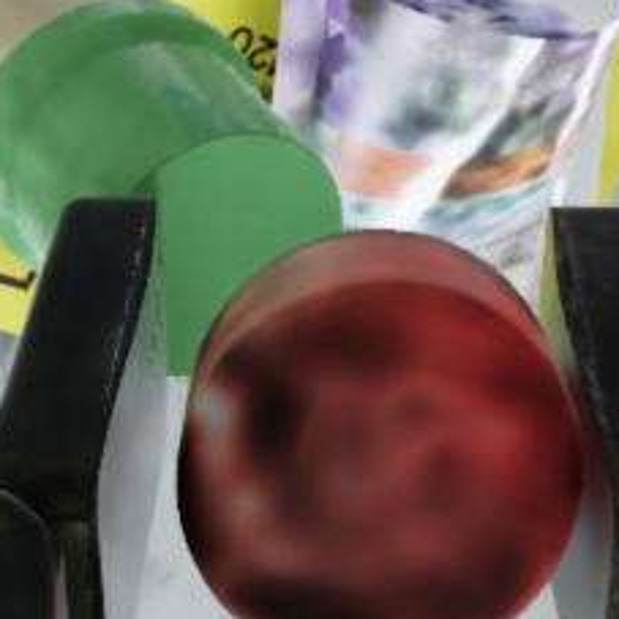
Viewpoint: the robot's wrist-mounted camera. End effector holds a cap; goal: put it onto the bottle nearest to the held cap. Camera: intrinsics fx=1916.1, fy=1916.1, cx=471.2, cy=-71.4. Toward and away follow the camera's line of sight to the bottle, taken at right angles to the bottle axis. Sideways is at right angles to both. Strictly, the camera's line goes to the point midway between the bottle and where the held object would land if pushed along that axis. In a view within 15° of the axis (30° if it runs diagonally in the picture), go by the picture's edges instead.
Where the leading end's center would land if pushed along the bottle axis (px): [215, 226]

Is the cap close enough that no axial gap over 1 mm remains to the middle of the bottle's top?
No
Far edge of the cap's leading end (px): [474, 554]
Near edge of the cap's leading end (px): [271, 259]
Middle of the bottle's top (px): [222, 258]
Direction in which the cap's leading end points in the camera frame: [-0.11, -0.12, 0.99]
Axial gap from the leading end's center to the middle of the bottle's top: 25.1 mm

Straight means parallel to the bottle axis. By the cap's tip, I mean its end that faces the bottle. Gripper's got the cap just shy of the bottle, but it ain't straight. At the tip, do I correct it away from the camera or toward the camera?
Toward

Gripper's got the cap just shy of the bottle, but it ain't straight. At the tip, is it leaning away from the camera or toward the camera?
Away
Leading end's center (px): [374, 409]

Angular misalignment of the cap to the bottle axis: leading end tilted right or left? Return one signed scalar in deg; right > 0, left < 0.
11

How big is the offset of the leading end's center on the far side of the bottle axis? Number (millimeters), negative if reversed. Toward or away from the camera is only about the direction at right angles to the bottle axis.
-2.9

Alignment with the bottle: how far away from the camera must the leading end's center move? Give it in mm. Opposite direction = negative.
2.9
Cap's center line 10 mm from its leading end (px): [384, 469]
